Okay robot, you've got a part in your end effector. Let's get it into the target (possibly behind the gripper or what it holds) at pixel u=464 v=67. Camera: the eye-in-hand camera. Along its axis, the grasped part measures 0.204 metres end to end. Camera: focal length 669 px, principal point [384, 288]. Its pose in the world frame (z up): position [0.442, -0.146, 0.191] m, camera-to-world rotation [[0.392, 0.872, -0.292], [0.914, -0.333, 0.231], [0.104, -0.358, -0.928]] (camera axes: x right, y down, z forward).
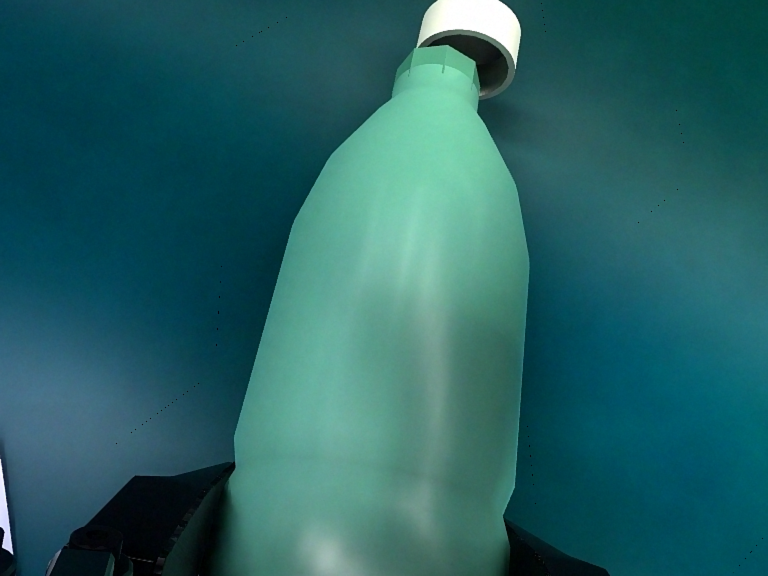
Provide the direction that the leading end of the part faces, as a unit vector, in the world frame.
[-0.83, 0.55, -0.12]
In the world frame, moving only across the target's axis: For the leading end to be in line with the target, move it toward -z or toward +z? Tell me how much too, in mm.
0.5 mm +z
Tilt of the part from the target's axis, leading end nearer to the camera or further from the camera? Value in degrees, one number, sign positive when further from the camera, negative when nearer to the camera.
7
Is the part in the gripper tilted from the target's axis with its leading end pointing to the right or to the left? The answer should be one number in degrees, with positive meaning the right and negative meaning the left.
-2
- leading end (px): [438, 77]
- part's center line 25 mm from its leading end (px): [427, 142]
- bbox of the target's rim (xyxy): [420, 34, 508, 96]
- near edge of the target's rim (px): [471, 35]
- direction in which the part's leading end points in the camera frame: [0.16, -0.86, 0.48]
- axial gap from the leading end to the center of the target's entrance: 5.5 mm
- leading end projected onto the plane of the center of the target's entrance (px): [441, 63]
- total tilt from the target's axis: 7 degrees
